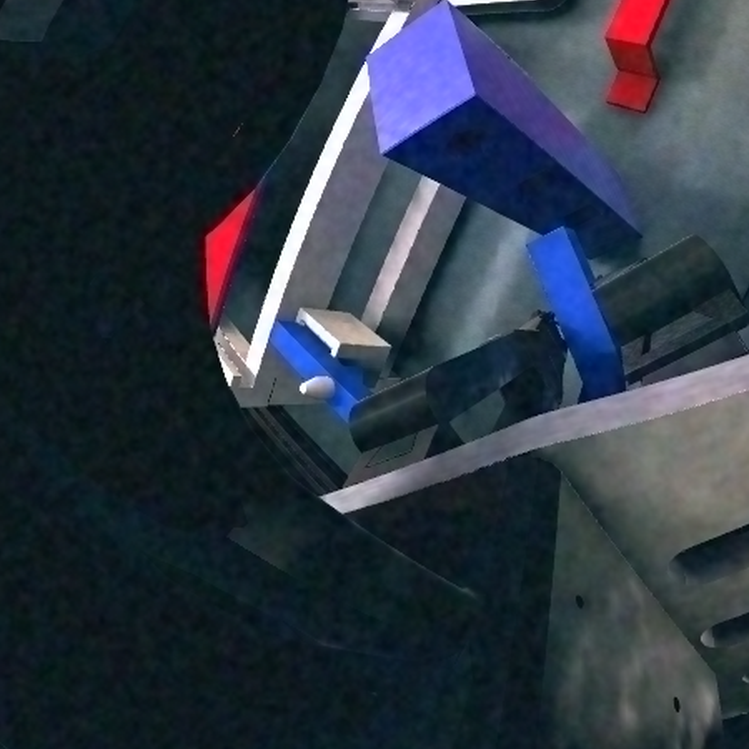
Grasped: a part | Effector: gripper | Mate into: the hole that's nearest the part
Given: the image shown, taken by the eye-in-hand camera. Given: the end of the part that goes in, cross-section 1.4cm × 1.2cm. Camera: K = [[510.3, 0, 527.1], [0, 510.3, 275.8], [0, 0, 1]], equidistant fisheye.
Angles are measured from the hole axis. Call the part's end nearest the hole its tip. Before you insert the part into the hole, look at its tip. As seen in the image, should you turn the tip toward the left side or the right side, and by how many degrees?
The right side, 5 degrees
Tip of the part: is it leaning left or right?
Left.
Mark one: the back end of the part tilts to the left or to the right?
right
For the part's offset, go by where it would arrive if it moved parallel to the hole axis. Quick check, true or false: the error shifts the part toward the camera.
True
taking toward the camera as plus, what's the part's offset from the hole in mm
+10.4 mm
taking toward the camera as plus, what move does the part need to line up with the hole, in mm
-10.4 mm
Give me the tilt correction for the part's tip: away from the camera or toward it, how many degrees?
Away from the camera, 9°
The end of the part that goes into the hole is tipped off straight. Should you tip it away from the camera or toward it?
away
